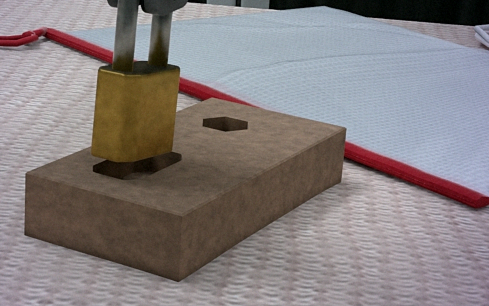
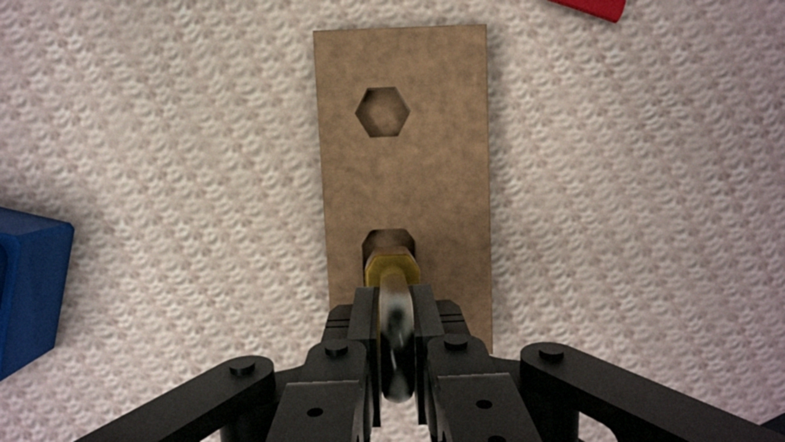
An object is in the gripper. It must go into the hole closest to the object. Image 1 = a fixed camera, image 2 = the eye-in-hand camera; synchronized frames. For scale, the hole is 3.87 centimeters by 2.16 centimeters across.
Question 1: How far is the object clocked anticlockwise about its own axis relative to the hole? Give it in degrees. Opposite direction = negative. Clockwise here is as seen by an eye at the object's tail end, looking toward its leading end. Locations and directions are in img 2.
-1
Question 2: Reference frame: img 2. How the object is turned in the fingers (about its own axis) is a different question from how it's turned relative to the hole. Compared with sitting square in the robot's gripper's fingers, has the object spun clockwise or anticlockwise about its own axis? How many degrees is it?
1 degree clockwise
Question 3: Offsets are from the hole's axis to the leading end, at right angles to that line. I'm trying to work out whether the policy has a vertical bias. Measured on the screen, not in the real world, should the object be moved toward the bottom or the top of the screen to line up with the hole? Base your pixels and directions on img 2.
Top
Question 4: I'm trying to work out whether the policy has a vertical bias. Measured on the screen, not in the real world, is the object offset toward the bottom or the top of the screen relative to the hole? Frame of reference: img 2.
Bottom
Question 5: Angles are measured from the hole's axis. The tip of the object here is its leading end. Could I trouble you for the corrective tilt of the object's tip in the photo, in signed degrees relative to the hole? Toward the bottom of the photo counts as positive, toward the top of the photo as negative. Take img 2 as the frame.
-5°
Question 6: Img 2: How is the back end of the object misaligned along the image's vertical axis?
Tilted up
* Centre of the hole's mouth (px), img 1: (138, 162)
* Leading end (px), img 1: (132, 152)
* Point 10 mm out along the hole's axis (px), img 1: (139, 136)
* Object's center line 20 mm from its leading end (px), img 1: (137, 98)
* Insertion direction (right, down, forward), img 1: [-0.07, 0.95, 0.31]
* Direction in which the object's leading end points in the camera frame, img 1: [-0.11, 0.97, 0.23]
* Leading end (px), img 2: (391, 291)
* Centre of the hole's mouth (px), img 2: (390, 276)
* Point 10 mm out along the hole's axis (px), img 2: (390, 283)
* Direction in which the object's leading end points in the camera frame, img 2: [-0.02, -0.04, 1.00]
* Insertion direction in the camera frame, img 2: [-0.03, -0.14, 0.99]
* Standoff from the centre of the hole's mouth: 5.2 mm
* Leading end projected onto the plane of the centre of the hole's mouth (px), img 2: (391, 288)
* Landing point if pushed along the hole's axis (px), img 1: (131, 165)
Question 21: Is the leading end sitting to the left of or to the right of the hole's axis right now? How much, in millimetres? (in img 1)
2.3 mm left
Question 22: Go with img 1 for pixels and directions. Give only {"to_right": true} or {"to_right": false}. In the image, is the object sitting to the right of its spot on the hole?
{"to_right": false}
